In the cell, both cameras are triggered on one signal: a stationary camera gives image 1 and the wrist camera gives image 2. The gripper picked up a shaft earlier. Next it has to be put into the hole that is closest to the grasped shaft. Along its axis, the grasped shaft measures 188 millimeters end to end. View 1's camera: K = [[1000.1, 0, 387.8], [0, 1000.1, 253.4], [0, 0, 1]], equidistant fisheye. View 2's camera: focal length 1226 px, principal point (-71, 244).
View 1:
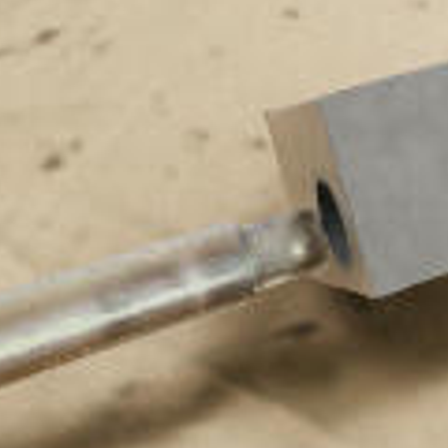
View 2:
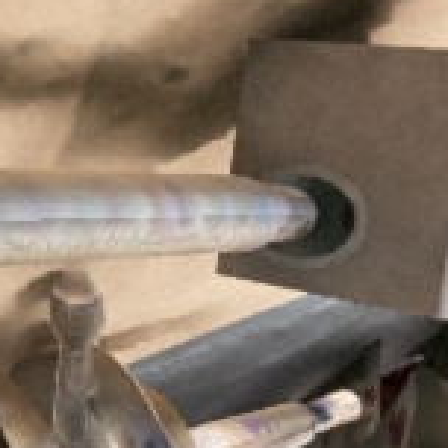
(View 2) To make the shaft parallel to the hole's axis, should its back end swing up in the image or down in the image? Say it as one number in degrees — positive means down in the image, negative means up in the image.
-1

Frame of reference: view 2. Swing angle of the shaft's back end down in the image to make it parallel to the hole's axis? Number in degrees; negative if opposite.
-1

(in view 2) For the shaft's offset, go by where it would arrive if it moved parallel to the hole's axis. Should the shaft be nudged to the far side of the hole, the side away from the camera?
No

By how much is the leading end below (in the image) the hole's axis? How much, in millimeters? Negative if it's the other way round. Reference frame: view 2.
-0.7

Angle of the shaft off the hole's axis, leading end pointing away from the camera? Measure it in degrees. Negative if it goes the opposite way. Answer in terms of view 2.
+1
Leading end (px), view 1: (318, 237)
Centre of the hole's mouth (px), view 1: (333, 223)
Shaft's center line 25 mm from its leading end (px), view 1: (200, 274)
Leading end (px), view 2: (281, 212)
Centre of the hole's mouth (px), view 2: (301, 217)
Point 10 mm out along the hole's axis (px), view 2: (272, 216)
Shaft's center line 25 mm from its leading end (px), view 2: (204, 214)
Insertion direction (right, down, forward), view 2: [0.69, -0.01, 0.73]
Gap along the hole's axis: 3.6 mm
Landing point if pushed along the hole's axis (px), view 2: (291, 212)
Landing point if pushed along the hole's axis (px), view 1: (334, 231)

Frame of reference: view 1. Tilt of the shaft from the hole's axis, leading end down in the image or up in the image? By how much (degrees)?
1° down
